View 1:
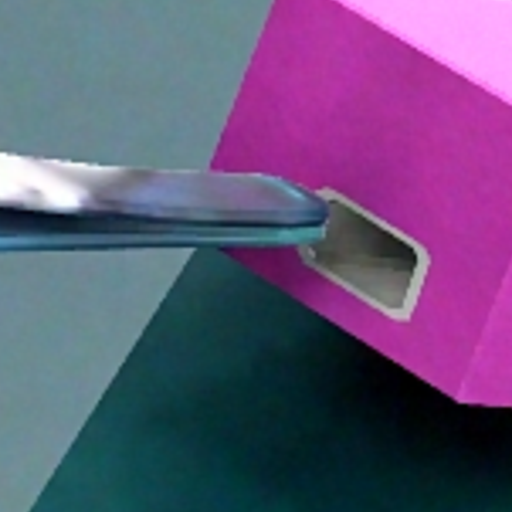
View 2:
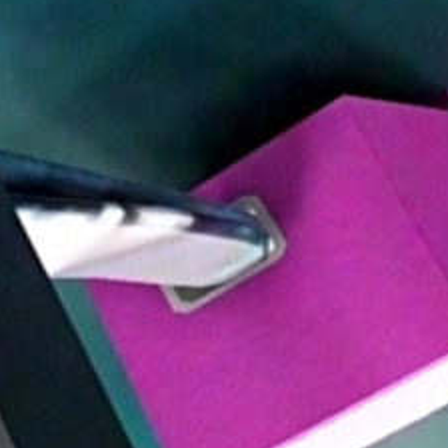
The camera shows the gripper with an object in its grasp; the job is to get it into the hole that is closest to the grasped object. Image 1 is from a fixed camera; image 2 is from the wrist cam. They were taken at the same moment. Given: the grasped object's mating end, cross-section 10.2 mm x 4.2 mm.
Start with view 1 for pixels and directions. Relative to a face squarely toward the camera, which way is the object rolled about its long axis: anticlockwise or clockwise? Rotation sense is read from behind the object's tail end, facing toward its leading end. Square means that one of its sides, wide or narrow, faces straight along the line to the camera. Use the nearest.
Clockwise
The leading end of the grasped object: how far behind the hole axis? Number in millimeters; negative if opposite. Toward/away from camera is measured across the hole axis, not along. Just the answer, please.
3.0
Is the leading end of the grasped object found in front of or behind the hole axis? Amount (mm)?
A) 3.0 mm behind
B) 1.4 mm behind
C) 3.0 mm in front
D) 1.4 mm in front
A
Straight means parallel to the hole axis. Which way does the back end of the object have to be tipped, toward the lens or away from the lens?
Toward the lens
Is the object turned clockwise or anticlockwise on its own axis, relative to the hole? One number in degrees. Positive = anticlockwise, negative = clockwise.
3
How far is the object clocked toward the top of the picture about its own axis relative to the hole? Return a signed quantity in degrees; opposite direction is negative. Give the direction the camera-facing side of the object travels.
3
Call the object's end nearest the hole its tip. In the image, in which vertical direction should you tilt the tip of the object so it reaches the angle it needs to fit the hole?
Down
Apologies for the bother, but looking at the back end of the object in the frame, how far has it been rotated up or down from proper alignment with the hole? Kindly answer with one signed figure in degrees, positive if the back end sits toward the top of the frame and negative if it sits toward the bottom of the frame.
-3°
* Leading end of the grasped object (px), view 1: (306, 208)
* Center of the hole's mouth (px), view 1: (362, 254)
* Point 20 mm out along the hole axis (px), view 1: (196, 236)
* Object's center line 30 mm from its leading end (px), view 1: (37, 200)
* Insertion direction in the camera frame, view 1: [0.66, 0.07, 0.75]
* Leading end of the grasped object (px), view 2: (238, 253)
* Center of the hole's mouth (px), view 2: (215, 254)
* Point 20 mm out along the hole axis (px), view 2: (106, 255)
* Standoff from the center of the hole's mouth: 3.9 mm
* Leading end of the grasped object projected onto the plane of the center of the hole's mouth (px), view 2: (258, 253)
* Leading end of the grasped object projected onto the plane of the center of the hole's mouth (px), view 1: (338, 212)
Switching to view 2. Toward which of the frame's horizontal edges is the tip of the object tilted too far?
Toward the bottom edge
